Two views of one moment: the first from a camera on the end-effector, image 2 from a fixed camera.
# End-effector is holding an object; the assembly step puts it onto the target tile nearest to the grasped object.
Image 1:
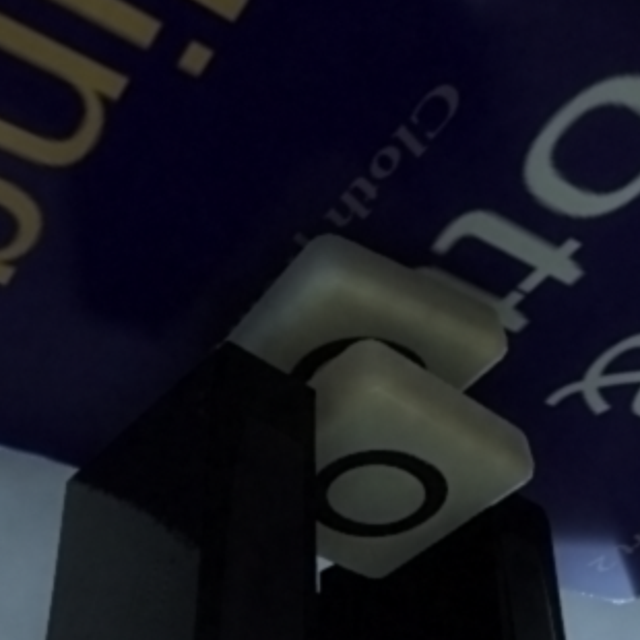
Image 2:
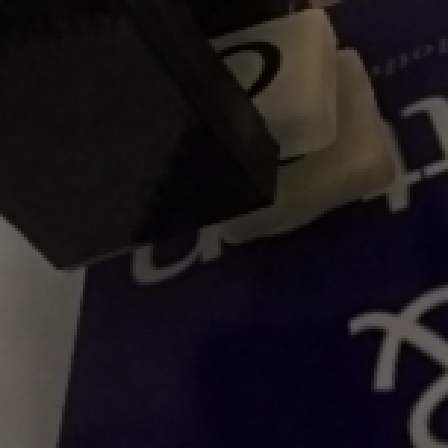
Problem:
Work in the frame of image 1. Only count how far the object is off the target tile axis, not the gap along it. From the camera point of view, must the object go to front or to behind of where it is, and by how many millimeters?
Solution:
To front, 2.7 mm
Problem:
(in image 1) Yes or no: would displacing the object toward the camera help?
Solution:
Yes
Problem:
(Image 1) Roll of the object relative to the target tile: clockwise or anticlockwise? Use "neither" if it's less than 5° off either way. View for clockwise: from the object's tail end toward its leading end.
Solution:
Clockwise
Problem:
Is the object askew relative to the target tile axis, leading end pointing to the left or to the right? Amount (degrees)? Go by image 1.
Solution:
Right, 1.0°
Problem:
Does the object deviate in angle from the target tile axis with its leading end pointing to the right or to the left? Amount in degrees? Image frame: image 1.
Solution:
Right, 1.0°
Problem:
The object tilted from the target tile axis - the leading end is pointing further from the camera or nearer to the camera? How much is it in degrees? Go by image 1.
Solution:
Further, 5.7°
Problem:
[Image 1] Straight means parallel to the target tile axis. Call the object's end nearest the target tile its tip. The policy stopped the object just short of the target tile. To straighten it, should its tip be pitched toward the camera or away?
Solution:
Its tip should be pitched toward the camera.
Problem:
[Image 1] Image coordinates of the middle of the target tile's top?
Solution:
(356, 383)
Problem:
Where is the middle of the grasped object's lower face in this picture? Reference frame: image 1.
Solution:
(369, 452)
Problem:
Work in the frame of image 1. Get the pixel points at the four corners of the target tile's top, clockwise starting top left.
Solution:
(328, 266), (520, 350), (378, 471), (193, 415)
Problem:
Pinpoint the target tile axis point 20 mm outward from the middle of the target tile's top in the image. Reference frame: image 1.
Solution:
(395, 603)
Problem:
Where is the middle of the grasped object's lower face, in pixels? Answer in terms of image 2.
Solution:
(248, 109)
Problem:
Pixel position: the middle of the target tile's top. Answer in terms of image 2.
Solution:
(284, 125)
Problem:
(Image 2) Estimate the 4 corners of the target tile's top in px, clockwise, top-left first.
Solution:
(204, 103), (353, 40), (387, 153), (204, 225)
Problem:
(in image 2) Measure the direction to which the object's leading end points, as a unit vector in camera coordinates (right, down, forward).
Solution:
[0.37, 0.80, 0.46]
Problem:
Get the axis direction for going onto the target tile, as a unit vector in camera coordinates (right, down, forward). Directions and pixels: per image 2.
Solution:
[0.42, 0.74, 0.52]
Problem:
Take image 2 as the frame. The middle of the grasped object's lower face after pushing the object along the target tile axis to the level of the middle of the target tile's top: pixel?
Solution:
(269, 143)
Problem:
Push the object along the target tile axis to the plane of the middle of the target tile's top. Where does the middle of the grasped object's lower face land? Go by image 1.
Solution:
(361, 402)
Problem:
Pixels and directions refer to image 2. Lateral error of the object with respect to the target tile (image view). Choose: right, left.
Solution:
Left
